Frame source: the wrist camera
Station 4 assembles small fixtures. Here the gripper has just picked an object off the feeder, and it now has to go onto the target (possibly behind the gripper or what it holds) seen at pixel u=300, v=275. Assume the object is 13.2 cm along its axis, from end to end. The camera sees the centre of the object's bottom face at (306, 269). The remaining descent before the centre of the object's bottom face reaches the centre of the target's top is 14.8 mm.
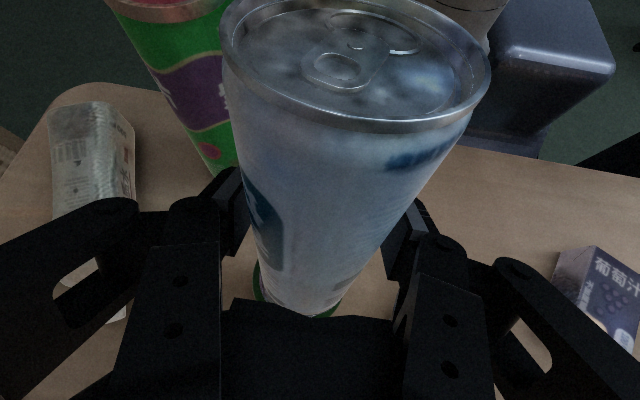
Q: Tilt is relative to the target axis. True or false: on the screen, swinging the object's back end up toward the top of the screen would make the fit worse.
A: True
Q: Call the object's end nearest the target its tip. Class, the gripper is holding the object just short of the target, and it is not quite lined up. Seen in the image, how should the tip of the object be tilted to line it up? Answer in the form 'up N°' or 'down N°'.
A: up 12°
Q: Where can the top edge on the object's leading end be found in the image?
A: (306, 230)
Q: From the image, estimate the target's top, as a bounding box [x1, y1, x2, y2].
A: [259, 235, 340, 319]
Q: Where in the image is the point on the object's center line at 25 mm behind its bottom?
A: (310, 253)
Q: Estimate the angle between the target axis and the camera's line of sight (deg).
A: 7
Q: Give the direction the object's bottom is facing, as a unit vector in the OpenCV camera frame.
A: [-0.12, 0.55, 0.82]
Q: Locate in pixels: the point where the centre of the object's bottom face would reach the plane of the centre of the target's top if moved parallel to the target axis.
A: (305, 272)
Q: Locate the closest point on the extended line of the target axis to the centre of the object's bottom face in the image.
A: (300, 272)
